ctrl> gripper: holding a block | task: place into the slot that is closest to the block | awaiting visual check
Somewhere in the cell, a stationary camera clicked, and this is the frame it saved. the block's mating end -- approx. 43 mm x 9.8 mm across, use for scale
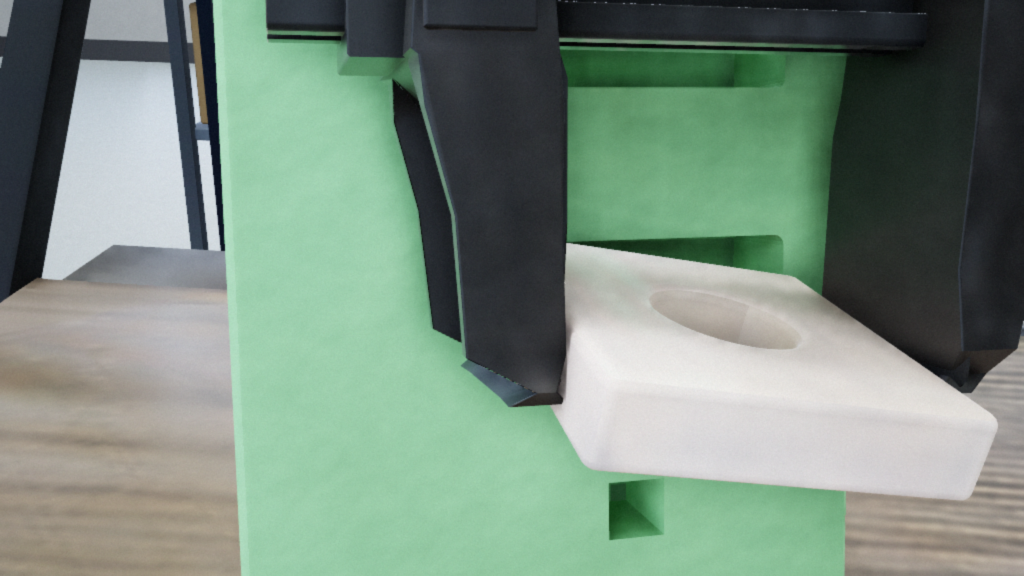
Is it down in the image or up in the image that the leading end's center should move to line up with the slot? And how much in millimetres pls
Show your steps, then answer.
Leading end at [646, 287], slot at [635, 281]
Gap along the axis ≈ 4.4 mm
Pushed straight in, it lands at [635, 284]
Its miss has a component of 2.5 px down in the image
Scale that way ≈ 7.18 px/mm
Offset = 2.5 / 7.18 = 0.3 mm
So: up, 0.3 mm
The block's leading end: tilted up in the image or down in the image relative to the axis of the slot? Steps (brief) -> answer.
Leading end at [646, 287]
30 mm back along its center line: [743, 382]
If it were straight, that would be at [747, 316]
The difference has a component of 65.6 px down in the image
At about 9.33 px/mm, that's 65.6 / 9.33 = 7.0 mm
Its back end leans asin(7.0 / 30) = 13° that way, so its leading end points up in the image
So: up
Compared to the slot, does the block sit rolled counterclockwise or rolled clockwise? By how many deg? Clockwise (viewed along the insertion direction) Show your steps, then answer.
Across its leading end, its midline runs from [637, 320] to [656, 253]
Matched to the slot, that would run from [643, 321] to [649, 253]
So it's rolled about 10° clockwise
So: clockwise, 10°
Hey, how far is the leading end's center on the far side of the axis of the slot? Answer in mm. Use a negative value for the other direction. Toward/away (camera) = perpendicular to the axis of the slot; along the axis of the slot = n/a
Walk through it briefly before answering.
Leading end at [646, 287], slot at [635, 281]
Gap along the axis ≈ 4.4 mm
Pushed straight in, it lands at [635, 284]
Its miss has a component of 0.6 px away from the camera
Scale that way ≈ 6.74 px/mm
Offset = 0.6 / 6.74 = 0.1 mm
So: 0.1
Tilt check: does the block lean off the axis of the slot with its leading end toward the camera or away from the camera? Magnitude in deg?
toward, 4°
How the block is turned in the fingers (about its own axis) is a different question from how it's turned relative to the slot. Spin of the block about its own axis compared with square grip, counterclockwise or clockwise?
clockwise
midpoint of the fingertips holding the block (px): [715, 374]
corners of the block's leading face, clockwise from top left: [503, 231], [795, 274], [775, 338], [487, 301]
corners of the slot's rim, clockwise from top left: [475, 244], [783, 234], [782, 316], [477, 332]
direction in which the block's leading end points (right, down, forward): [-0.23, -0.34, 0.91]
